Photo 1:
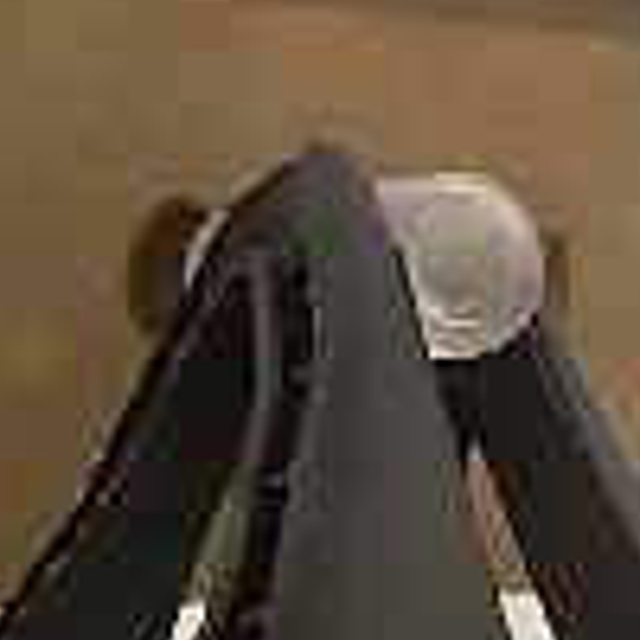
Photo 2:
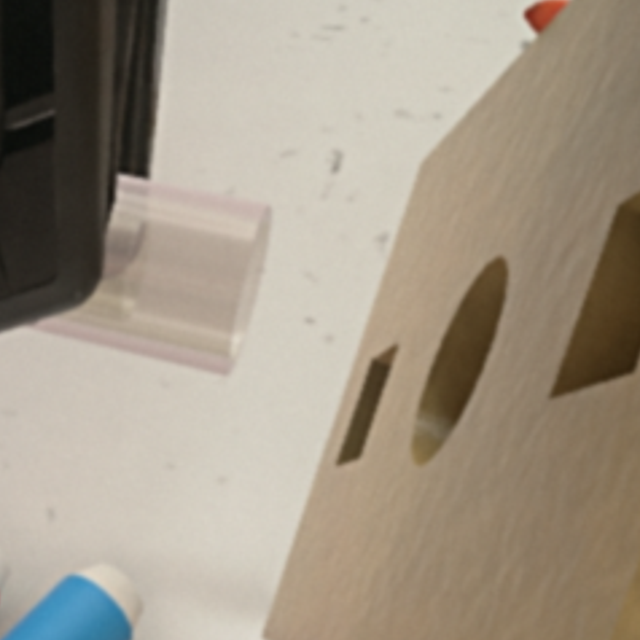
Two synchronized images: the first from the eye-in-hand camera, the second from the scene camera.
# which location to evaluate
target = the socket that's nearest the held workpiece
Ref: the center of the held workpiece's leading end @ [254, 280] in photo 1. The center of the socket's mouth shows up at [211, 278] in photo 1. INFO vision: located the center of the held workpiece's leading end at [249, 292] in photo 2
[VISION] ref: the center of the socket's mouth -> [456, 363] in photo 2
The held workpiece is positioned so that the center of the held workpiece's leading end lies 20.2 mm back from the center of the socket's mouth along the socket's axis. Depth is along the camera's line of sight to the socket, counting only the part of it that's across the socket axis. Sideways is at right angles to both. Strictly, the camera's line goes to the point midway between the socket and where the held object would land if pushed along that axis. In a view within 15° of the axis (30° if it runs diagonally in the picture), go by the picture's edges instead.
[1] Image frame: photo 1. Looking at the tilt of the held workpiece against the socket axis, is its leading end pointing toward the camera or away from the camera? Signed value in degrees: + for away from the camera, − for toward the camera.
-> -11
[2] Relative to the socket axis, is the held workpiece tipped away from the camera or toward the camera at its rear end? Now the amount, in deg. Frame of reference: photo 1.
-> away, 11°
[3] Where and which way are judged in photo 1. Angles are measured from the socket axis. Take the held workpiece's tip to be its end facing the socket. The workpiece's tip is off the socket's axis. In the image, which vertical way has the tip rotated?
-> Down
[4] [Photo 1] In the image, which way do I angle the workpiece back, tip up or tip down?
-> Tip up
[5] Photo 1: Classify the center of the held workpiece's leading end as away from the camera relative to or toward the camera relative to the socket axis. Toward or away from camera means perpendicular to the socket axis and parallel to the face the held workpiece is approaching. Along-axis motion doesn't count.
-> toward
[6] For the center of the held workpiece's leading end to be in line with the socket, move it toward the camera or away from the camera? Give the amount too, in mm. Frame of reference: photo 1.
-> away, 2 mm
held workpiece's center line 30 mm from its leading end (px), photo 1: [426, 267]
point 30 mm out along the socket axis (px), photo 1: [302, 281]
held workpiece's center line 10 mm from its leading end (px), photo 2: [143, 269]
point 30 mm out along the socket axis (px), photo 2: [145, 263]
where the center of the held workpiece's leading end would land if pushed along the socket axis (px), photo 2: [462, 360]
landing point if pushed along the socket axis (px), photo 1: [197, 278]
